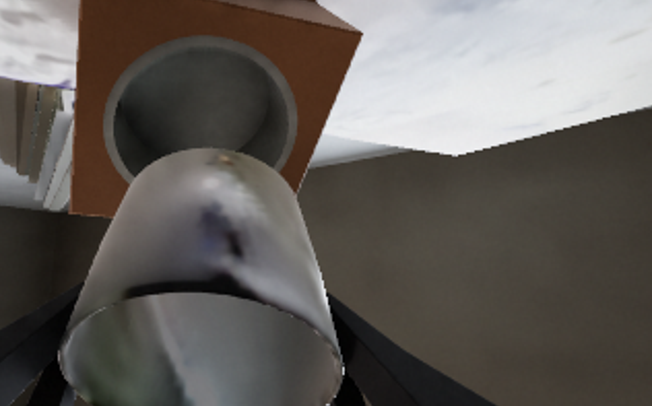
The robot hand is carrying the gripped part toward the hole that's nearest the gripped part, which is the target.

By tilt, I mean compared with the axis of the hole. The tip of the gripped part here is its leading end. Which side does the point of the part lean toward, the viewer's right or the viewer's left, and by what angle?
The viewer's right, 9°
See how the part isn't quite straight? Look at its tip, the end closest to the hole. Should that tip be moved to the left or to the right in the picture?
Left
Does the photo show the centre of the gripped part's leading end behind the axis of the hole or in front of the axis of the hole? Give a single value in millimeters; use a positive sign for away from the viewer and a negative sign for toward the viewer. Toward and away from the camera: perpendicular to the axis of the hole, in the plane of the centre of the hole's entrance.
13.8
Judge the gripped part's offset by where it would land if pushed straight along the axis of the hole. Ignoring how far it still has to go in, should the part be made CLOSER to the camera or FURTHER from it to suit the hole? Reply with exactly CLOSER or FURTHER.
CLOSER
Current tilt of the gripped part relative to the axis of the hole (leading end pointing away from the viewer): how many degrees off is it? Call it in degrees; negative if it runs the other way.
-1
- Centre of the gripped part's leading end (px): (212, 217)
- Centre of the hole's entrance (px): (204, 133)
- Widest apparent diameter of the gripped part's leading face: 174 px
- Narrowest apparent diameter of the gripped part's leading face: 128 px
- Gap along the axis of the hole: 32.6 mm
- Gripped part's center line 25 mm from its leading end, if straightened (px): (222, 276)
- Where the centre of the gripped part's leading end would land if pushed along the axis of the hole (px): (203, 164)
